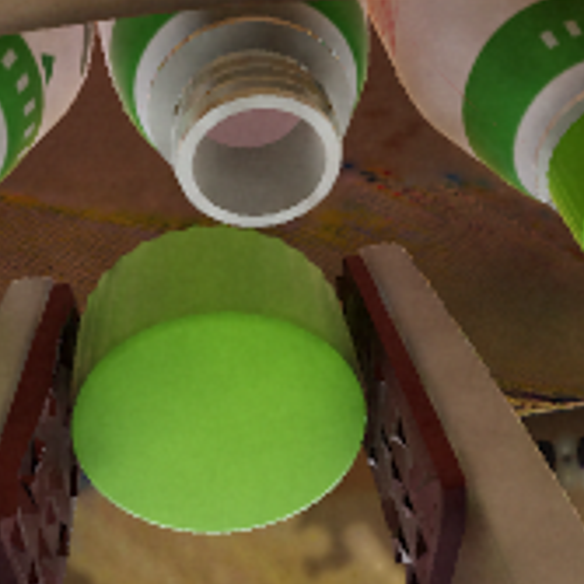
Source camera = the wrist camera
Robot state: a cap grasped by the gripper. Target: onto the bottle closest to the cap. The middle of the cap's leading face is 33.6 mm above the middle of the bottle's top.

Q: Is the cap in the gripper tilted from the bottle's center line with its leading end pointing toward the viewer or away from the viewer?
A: away

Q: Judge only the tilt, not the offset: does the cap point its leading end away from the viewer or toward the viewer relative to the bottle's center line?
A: away
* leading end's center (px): (212, 346)
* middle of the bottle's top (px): (259, 165)
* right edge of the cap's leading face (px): (344, 328)
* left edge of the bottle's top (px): (177, 175)
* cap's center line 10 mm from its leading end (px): (216, 399)
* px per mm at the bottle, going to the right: 6.6
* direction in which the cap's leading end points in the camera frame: [-0.06, -0.53, 0.84]
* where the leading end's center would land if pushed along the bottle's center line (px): (200, 172)
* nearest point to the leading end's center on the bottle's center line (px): (288, 337)
